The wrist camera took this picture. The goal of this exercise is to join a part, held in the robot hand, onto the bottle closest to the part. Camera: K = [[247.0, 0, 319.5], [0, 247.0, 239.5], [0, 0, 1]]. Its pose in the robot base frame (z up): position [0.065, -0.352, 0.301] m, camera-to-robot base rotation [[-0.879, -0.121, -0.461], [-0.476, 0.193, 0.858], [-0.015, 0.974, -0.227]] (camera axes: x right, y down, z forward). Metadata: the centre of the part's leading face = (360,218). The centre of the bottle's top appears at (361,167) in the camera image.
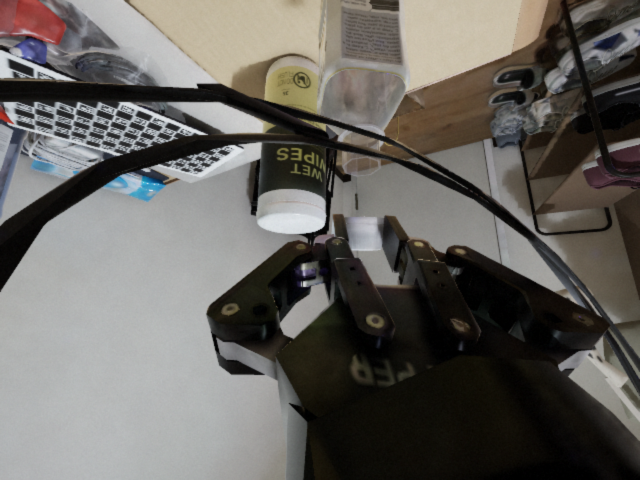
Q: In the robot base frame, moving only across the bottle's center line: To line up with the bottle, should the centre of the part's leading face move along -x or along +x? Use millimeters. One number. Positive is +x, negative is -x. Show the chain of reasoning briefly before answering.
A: Move right ≈ 1.7 mm, along [-0.79, -0.62, 0.00]
Move to the far side ≈ -13.3 mm, along [-0.62, 0.79, 0.00]
x: 1.7 × -0.79 + -13.3 × -0.62 = 6.9 mm
Answer: 6.9

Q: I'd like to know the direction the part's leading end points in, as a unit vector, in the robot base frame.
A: [0.12, -0.21, -0.97]

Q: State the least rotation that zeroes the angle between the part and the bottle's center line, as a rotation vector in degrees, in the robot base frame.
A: [12, 7, 0]

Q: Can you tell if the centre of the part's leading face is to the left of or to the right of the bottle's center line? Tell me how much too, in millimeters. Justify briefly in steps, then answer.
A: Leading end at (360,218), bottle at (361,167)
Gap along the axis ≈ 32.3 mm
Pushed straight on, it lands at (359,176)
Its miss has a component of 2.5 px left
Scale that way ≈ 1.44 px/mm
Offset = 2.5 / 1.44 = 1.7 mm
Answer: Left, 1.7 mm

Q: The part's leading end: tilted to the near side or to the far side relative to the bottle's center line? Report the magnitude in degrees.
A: Near side, 14 degrees

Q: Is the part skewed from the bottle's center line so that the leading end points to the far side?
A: No

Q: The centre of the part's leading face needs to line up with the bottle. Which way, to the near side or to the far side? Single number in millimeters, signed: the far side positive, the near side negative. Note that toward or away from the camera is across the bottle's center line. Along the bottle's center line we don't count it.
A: -13.3

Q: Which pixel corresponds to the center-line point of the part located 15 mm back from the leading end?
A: (360,239)

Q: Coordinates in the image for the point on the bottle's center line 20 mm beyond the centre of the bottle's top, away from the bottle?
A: (362,194)

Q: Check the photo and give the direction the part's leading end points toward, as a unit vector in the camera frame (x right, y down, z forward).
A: [0.01, -1.00, -0.01]
